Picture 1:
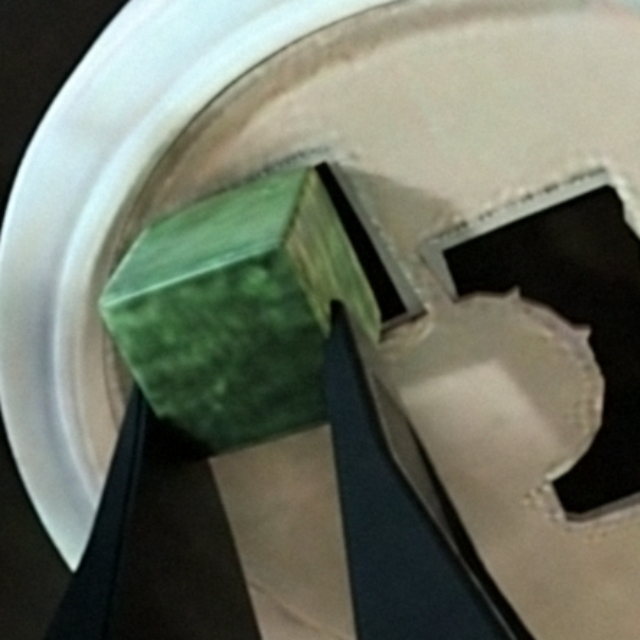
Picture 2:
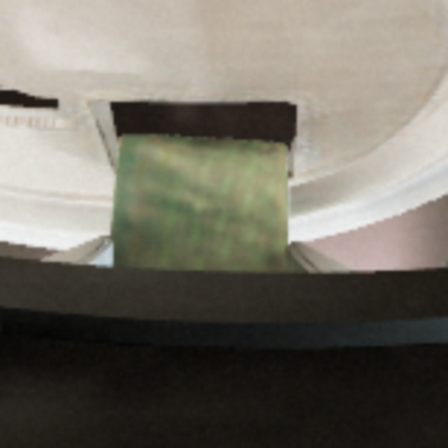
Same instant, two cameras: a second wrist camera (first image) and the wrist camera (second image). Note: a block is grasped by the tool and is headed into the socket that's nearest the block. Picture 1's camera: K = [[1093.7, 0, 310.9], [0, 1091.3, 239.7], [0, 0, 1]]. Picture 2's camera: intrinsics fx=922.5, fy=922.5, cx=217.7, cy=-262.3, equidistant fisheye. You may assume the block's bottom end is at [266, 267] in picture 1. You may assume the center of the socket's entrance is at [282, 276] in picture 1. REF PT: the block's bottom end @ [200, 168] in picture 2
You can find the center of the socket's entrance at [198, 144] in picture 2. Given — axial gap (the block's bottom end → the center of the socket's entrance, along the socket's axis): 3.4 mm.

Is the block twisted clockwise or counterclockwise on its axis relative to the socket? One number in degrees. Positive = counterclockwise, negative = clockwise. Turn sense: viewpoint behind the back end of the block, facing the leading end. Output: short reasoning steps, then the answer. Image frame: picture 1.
Across its leading end, its midline runs from [186, 295] to [350, 239]
Matched to the socket, that would run from [192, 304] to [345, 229]
So it's rolled about 7° clockwise
Final answer: -7

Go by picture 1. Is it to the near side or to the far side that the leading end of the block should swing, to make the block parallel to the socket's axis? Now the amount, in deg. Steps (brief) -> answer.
If it were straight, the block would be seen about 28° from end-on
It's seen about 28° from end-on
Its back end leans 28 - 28 = 0°
Final answer: 0°

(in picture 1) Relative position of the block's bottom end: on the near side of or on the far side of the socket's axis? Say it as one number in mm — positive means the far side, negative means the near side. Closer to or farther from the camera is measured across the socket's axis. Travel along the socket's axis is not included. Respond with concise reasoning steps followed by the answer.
Picture 1: leading end at [266, 267], socket at [282, 276]
Picture 2: leading end at [200, 168], socket at [198, 144]
Let g be the gap along the axis, d the offset away from picture 1's camera, and s the offset to the right in picture 1
s ≈ -2.9 mm
In picture 1 it looks -0.5 mm out along the axis: 0.47 g + 0.88 d + 0.02 s = -0.5
In picture 2 it looks 4.7 mm out along the axis: 0.9 g - 0.31 d - 0.3 s = 4.7
Solving: g = 3.4 mm, d = -2.3 mm
Final answer: -2.3

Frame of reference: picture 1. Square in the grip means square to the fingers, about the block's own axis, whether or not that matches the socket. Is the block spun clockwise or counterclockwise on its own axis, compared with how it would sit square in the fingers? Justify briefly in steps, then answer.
Across its leading end, its midline runs from [186, 295] to [350, 239]
Square in the fingers, that would run from [188, 298] to [348, 235]
So it's rolled about 2° clockwise
Final answer: clockwise
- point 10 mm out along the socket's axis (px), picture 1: [272, 304]
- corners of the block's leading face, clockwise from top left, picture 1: [147, 219], [314, 158], [385, 315], [224, 366]
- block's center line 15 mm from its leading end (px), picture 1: [249, 311]
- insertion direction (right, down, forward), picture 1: [0.14, -0.41, 0.90]
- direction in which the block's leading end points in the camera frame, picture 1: [0.13, -0.41, 0.90]
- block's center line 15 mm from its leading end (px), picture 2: [196, 241]
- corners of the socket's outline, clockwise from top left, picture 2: [85, 100], [298, 100], [296, 179], [115, 178]
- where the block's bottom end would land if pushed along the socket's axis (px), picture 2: [200, 152]
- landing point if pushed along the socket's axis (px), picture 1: [270, 258]
